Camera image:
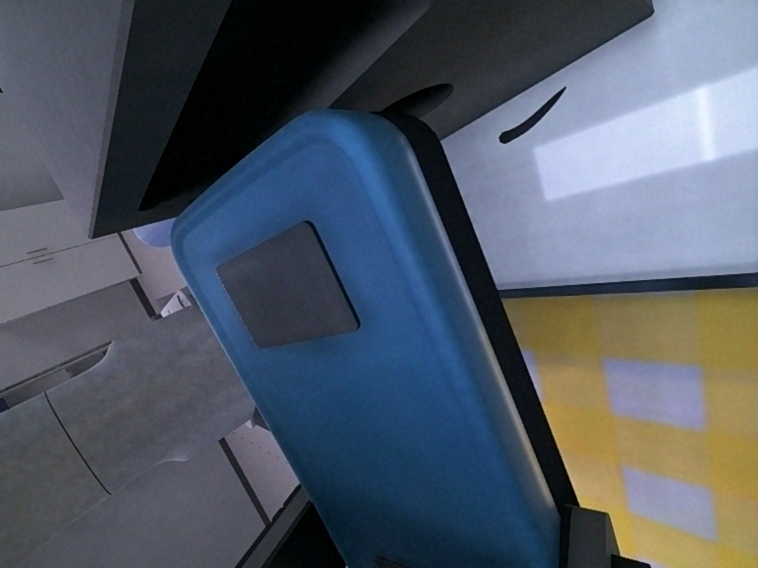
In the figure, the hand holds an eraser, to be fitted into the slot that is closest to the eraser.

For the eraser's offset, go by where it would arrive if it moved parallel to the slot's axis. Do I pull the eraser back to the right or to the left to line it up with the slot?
left

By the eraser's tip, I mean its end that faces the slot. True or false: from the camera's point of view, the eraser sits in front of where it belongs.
False
